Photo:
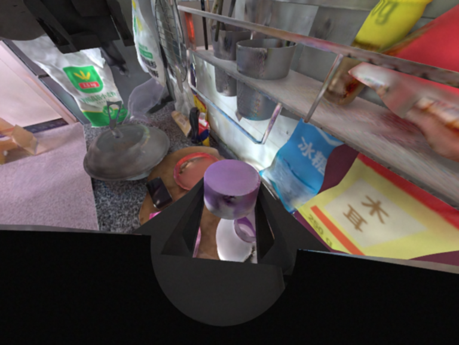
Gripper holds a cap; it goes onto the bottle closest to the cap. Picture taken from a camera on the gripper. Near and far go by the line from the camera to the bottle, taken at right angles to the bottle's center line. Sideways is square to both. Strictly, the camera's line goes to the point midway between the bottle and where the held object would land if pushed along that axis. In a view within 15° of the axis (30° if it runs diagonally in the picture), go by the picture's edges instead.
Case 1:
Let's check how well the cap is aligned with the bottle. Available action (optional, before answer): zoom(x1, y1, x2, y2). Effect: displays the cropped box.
zoom(150, 130, 310, 290)
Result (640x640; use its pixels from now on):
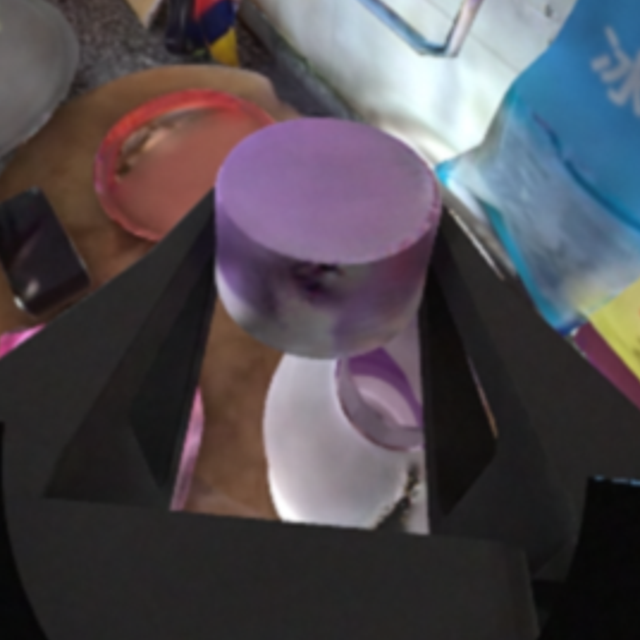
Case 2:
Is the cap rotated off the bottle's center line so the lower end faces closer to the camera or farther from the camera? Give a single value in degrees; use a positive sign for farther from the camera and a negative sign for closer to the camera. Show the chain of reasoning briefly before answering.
If it were straight, the cap would be seen about 26° from end-on
It's seen about 41° from end-on
Its back end leans 41 - 26 = 15° farther from the camera, so its lower end points closer to the camera
So: -15
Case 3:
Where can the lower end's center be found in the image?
(320, 267)
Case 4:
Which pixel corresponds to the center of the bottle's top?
(411, 358)
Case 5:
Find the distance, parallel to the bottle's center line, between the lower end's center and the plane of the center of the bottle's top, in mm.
50.9 mm
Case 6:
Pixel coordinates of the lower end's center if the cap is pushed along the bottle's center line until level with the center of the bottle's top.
(313, 338)
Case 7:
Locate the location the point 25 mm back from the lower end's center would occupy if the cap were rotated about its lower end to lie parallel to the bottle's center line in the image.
(325, 212)
